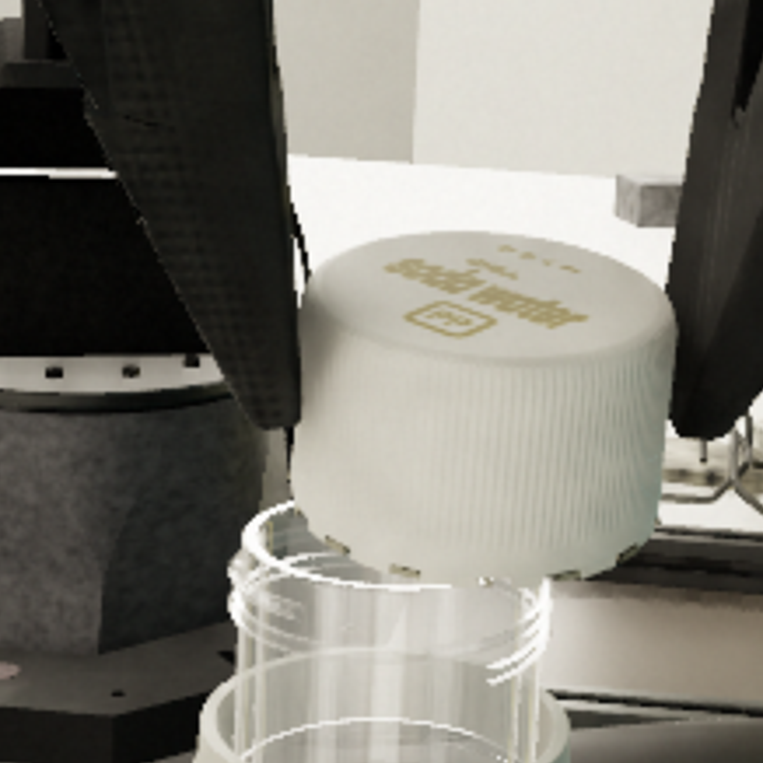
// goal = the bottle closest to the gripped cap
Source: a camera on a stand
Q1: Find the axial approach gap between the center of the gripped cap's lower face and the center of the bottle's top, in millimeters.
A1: 2.6 mm
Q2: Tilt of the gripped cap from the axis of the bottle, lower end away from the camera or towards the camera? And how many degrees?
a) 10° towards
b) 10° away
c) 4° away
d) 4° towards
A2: b
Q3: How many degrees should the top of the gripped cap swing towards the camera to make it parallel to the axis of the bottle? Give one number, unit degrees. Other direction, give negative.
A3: -10
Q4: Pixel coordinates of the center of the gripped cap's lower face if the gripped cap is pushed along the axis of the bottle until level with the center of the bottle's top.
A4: [474, 526]
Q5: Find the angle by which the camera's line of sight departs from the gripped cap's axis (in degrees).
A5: 62°
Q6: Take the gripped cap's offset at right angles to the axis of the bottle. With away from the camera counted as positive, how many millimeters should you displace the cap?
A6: -3.5 mm
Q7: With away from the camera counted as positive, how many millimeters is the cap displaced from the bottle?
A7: 3.5 mm
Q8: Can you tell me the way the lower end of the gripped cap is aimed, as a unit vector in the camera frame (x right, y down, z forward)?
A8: [-0.08, 0.91, 0.40]
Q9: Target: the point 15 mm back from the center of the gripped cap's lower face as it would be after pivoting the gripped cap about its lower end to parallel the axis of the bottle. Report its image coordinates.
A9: [485, 318]
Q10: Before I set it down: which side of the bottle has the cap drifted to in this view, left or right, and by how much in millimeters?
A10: Right, 6.4 millimeters
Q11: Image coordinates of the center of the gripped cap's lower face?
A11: [475, 496]
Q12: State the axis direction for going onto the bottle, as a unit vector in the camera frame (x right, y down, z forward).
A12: [-0.06, 0.97, 0.24]
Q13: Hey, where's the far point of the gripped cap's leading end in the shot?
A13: [476, 417]
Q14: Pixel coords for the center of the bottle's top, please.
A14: [394, 536]
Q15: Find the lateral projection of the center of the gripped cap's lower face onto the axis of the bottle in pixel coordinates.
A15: [396, 506]
